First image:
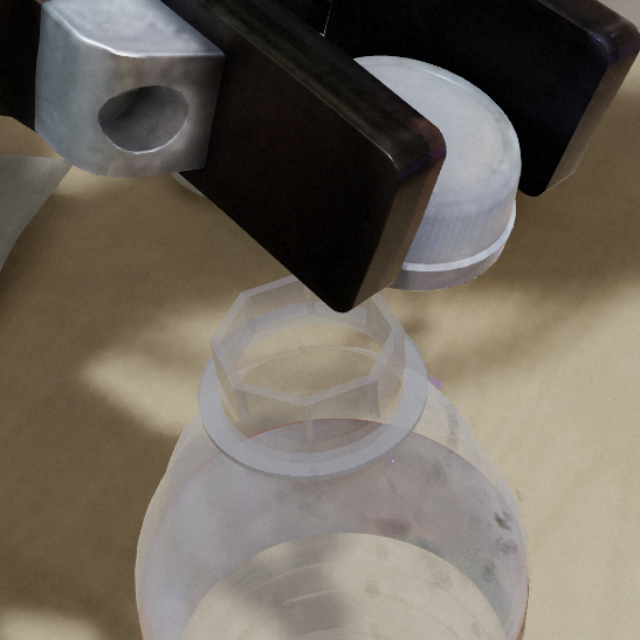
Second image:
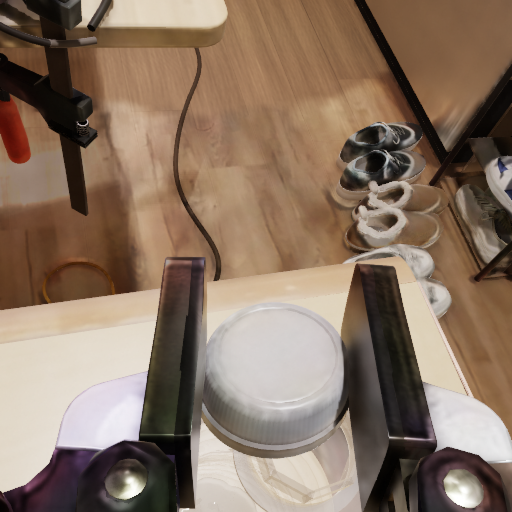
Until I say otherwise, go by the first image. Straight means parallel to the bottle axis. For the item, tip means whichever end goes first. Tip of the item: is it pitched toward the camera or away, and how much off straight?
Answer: Away, 4°
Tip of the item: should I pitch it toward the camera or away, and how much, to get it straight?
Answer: Toward, 4°
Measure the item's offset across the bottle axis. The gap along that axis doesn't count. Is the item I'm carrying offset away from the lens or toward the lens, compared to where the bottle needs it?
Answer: It's offset away from the lens.
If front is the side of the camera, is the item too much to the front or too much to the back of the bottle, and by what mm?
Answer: Too much to the back, 5.7 mm.
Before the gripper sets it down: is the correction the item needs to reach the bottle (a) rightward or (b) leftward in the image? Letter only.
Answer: b
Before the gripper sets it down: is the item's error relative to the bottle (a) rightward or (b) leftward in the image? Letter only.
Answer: a
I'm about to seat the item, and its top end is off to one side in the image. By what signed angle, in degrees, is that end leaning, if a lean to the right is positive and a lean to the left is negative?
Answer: 16°
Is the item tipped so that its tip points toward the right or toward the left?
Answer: Its tip points toward the left.
